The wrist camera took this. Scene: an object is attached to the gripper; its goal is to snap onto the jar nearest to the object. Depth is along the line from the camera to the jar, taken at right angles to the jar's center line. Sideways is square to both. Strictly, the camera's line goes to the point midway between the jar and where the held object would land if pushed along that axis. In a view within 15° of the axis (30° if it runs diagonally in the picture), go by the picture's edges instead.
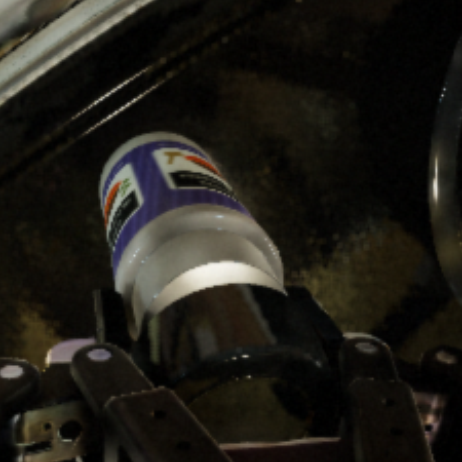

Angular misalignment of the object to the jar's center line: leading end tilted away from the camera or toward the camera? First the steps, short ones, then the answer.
If it were straight, the object would be seen about 38° from end-on
It's seen about 45° from end-on
Its tail end leans 45 - 38 = 7° away from the camera, so its leading end points toward the camera
Answer: Toward

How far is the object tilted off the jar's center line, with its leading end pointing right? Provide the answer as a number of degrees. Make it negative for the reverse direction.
+3

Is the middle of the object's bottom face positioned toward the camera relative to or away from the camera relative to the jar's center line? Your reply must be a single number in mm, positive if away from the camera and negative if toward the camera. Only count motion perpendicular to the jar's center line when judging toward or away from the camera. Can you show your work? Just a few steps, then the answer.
Leading end at (224, 358), jar at (217, 331)
Gap along the axis ≈ 7.5 mm
Pushed straight on, it lands at (217, 341)
Its miss has a component of 9.0 px away from the camera
Scale that way ≈ 3.27 px/mm
Offset = 9.0 / 3.27 = 2.8 mm
Answer: +2.8

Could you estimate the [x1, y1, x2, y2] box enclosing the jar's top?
[140, 260, 292, 393]

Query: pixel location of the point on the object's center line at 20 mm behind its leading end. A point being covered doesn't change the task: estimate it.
(241, 421)
